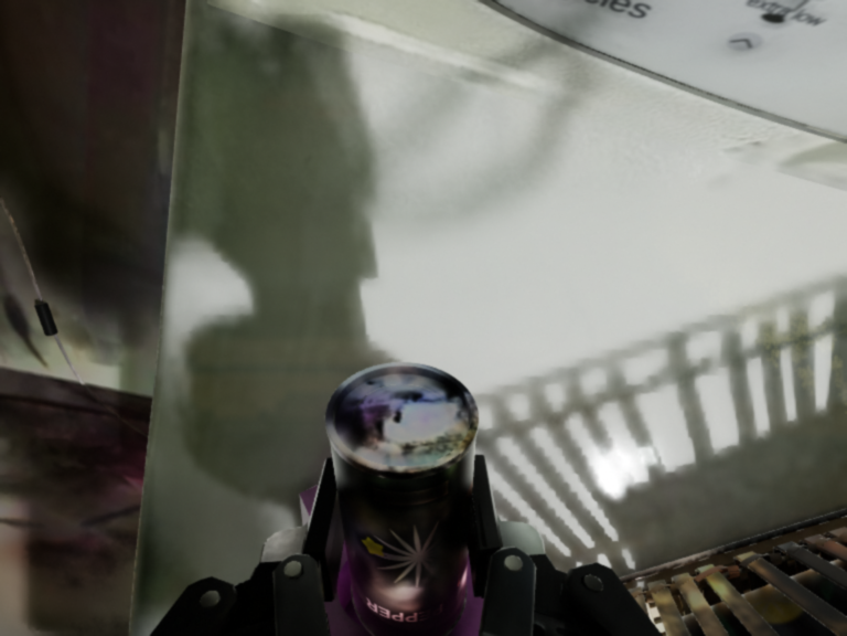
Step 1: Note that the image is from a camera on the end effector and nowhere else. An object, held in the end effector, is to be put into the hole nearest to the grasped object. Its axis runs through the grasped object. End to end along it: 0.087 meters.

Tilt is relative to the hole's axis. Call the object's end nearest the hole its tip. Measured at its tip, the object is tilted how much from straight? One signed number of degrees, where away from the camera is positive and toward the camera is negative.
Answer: +14°
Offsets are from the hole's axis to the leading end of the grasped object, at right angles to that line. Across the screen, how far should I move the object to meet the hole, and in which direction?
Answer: 6 mm to the left
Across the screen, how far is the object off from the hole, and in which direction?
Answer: 6 mm to the right
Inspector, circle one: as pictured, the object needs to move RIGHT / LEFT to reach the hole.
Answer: Left
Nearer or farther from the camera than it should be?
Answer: nearer
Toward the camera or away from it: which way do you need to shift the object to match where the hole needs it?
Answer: Away
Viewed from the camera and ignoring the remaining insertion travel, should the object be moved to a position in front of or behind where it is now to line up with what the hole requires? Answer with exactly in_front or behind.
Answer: behind
